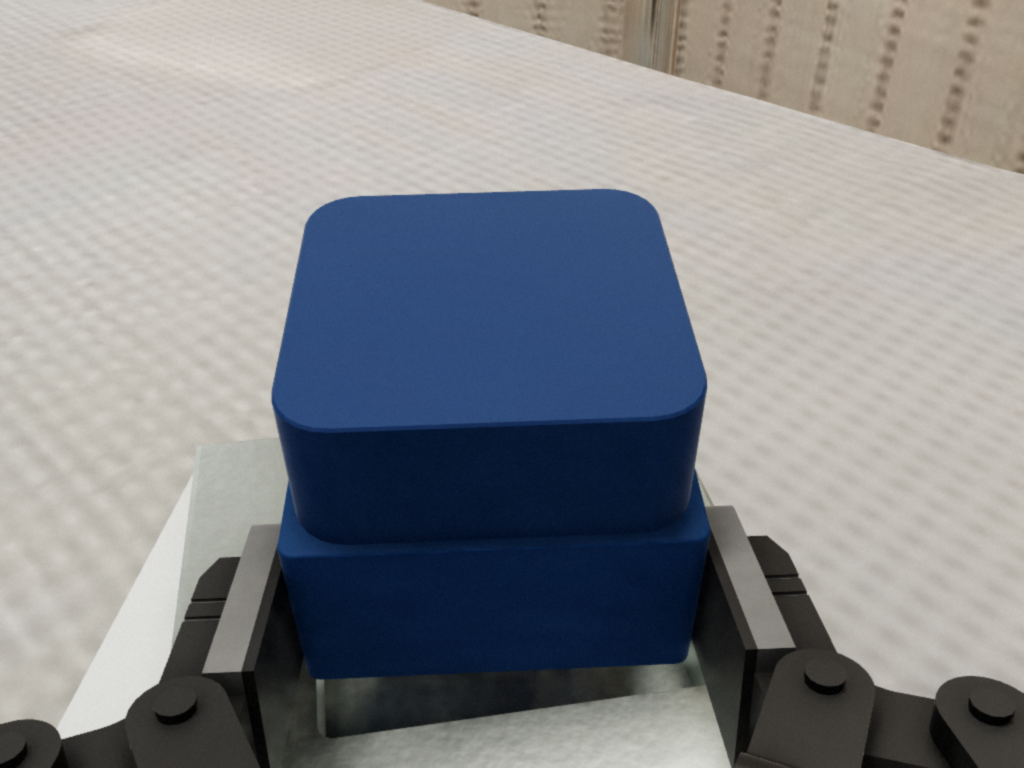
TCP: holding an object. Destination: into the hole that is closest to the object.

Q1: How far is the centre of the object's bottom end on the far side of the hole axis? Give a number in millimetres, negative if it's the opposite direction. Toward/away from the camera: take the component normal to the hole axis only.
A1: 3

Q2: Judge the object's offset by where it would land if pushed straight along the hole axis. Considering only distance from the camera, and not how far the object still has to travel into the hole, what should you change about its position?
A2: Move it closer to the camera
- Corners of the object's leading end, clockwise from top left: (337, 416), (637, 405), (690, 663), (305, 680)

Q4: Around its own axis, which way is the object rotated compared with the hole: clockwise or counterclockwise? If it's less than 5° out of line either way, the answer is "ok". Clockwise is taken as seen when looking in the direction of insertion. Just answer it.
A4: Clockwise

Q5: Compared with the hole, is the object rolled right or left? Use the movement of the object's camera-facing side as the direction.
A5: Left
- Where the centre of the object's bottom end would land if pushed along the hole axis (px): (493, 553)
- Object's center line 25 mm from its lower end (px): (490, 429)
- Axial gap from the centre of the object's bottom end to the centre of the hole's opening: 7 mm
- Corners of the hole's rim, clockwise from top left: (311, 469), (621, 437), (727, 681), (317, 740)
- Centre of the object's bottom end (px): (492, 525)

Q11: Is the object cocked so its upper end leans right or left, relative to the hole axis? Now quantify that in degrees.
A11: 1° left
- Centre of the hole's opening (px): (495, 563)
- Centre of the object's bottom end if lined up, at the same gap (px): (495, 535)
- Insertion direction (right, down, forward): [-0.01, 0.82, 0.57]

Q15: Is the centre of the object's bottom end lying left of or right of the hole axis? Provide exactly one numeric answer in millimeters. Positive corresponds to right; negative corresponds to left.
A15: 0

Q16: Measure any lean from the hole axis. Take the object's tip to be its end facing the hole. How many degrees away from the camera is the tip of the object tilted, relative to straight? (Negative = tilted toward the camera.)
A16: 6°

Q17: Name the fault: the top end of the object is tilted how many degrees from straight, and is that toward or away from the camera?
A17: 6 degrees toward the camera

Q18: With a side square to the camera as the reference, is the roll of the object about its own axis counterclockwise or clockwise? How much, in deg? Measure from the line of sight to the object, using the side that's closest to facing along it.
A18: 1° counterclockwise
